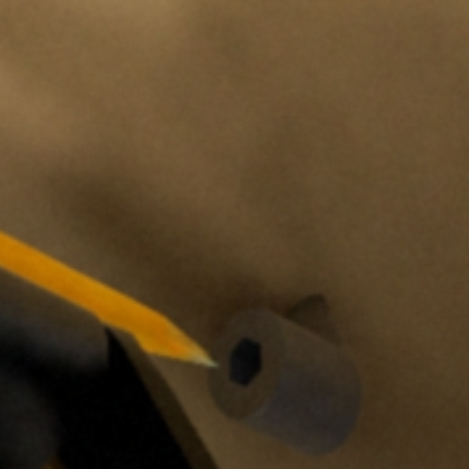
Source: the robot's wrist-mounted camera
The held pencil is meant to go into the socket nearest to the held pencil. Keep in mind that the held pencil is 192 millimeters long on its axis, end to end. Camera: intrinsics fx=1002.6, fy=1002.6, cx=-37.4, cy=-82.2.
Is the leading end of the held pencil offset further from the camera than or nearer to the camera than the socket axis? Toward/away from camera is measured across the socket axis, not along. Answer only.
nearer
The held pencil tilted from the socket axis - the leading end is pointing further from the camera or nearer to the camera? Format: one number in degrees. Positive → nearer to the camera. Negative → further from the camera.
-7
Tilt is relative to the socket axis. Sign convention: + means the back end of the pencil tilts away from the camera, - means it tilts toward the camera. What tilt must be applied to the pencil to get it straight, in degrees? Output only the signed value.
+7
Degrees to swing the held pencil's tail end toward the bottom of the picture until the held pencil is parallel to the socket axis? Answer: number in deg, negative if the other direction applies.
0
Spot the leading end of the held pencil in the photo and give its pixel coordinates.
(219, 365)
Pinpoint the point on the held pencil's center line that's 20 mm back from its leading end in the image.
(145, 328)
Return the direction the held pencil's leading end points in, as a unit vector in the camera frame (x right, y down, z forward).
[0.78, 0.51, 0.37]
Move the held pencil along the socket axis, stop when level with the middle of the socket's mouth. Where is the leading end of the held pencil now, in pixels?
(249, 380)
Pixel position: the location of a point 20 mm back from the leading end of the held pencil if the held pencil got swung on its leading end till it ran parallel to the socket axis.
(138, 325)
